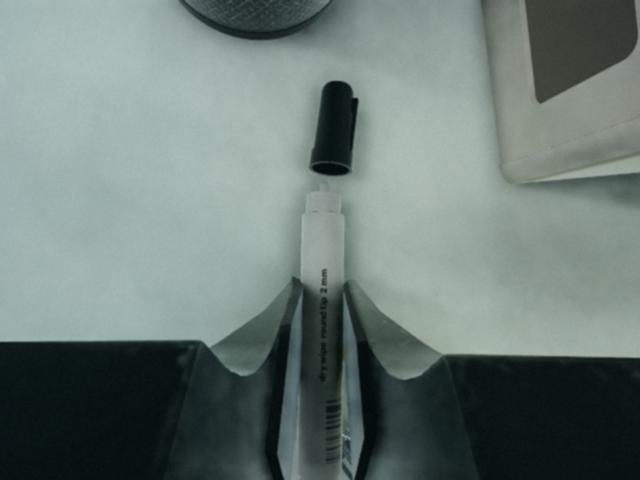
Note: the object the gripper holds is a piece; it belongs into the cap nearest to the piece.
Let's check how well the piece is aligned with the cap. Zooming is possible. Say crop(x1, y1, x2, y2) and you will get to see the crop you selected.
crop(240, 100, 420, 280)
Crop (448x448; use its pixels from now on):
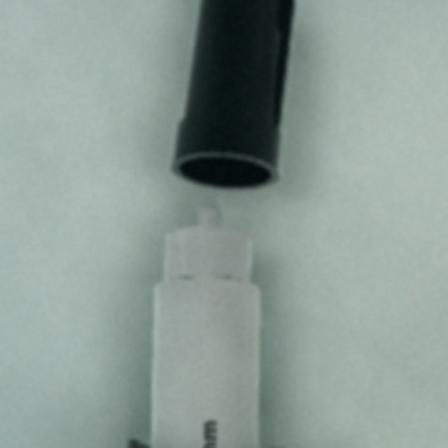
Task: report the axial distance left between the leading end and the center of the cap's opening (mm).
5.2 mm
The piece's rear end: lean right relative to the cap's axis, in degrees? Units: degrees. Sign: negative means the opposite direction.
4.2
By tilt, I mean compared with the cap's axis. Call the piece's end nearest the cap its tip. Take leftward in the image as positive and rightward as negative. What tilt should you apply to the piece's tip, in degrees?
-4.2°
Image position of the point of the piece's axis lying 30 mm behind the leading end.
(207, 402)
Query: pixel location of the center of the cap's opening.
(225, 172)
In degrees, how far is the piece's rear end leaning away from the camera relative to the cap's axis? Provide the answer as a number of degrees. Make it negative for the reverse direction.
-0.5
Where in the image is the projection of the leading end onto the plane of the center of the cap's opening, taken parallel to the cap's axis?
(213, 171)
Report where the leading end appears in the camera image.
(210, 204)
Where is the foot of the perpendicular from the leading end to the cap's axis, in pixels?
(222, 205)
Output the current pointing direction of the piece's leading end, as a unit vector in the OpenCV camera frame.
[0.02, -0.99, 0.16]
